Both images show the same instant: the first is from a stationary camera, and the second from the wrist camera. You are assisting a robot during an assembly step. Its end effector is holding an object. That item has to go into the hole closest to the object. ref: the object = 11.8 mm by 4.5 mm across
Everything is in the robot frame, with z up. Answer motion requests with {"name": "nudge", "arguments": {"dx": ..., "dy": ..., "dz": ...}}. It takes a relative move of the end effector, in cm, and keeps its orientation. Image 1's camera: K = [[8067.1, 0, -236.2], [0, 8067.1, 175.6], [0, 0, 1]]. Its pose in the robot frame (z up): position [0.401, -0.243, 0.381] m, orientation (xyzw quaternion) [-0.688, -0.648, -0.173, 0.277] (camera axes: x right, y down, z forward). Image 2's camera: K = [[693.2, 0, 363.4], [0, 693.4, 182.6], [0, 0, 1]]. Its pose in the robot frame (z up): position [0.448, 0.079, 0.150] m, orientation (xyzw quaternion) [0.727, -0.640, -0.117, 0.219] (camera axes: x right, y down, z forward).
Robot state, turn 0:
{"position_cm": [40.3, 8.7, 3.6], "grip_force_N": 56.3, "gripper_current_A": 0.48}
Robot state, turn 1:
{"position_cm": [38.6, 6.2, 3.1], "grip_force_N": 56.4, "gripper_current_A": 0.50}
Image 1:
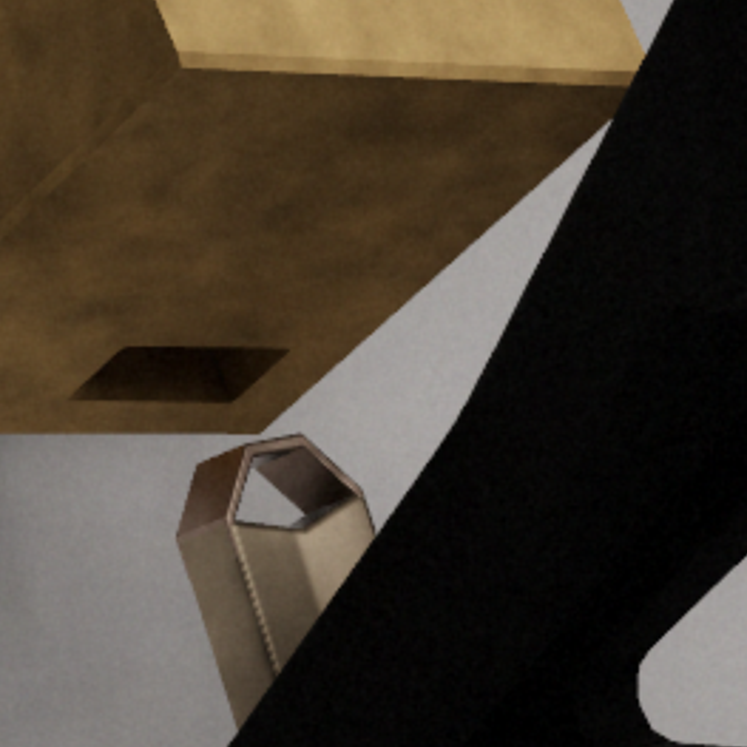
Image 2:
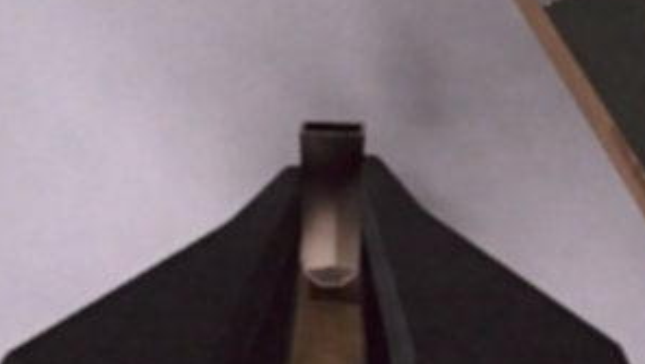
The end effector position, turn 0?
[40.3, 8.7, 3.6]
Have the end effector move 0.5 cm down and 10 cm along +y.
{"name": "nudge", "arguments": {"dx": 0.0, "dy": 10.0, "dz": -0.5}}
